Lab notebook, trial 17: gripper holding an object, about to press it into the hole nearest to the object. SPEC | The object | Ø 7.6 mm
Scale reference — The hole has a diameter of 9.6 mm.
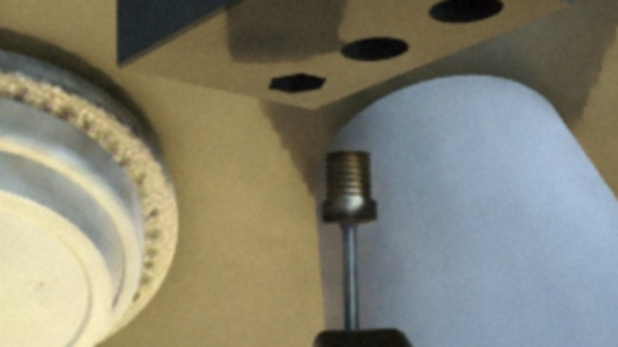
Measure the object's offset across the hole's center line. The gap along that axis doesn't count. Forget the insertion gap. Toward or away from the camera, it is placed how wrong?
Too much toward the camera
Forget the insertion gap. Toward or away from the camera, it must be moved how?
Away from the camera
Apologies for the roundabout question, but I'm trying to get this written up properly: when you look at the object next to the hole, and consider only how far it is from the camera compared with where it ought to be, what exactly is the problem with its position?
It's too close to the camera
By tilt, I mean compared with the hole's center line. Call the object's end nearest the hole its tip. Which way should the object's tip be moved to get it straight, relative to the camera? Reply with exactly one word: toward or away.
away
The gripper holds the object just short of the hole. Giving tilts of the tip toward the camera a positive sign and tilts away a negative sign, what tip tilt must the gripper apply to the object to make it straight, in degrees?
-5.8°
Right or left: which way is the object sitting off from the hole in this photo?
left
